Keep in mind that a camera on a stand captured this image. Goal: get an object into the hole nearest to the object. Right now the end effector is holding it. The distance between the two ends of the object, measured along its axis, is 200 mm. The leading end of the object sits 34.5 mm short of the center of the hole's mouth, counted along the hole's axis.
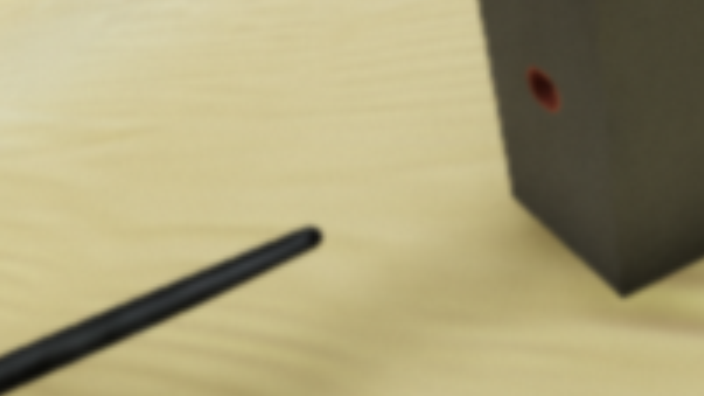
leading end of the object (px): x=320, y=232
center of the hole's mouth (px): x=543, y=89
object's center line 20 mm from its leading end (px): x=182, y=293
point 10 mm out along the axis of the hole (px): x=474, y=126
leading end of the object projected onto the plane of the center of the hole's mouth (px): x=560, y=106
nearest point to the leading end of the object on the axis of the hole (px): x=308, y=213
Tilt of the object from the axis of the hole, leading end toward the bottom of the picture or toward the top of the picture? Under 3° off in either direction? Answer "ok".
down
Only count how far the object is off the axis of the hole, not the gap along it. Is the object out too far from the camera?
No
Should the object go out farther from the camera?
Yes
